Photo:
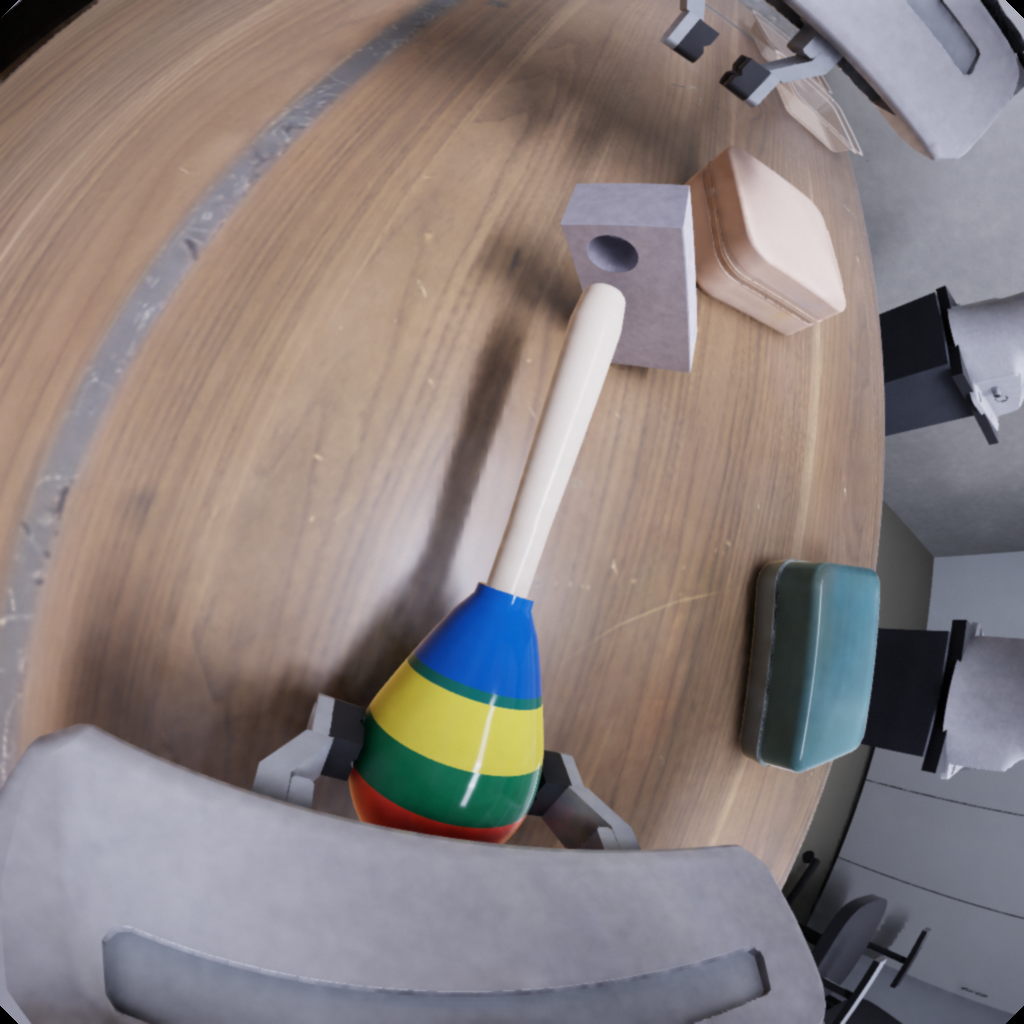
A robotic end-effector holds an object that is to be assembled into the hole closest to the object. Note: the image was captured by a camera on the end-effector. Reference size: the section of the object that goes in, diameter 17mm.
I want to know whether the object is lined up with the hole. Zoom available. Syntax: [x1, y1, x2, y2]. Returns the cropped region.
[430, 160, 700, 430]
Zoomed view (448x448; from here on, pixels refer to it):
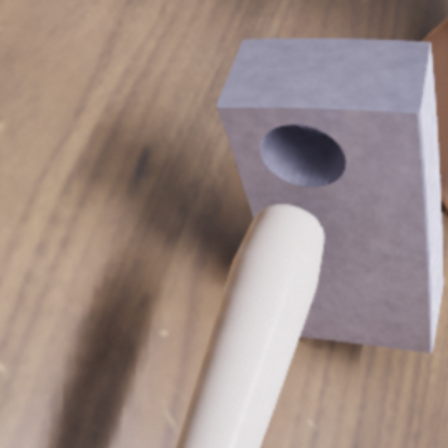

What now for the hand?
Swing the object's tail end 7 deg closer to the camera, pivoting on its leading end. Move the object 0.16 cm left and 0.42 cm closer to the camera. Then slide it straight in.

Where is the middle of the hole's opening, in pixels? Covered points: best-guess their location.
(302, 156)

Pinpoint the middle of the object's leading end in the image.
(292, 219)

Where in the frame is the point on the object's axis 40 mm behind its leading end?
(236, 389)

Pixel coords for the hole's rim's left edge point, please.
(260, 144)

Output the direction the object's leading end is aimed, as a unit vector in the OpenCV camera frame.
[0.33, -0.94, 0.10]

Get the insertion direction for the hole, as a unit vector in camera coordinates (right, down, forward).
[0.30, -0.93, 0.22]

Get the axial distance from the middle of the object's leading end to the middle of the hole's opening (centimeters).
1.44 cm

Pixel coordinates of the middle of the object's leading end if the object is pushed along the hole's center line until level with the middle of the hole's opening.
(306, 171)

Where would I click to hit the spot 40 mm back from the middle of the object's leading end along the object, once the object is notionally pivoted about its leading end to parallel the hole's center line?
(246, 381)

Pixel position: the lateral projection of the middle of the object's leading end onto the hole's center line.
(288, 204)

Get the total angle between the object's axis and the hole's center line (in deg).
7 deg
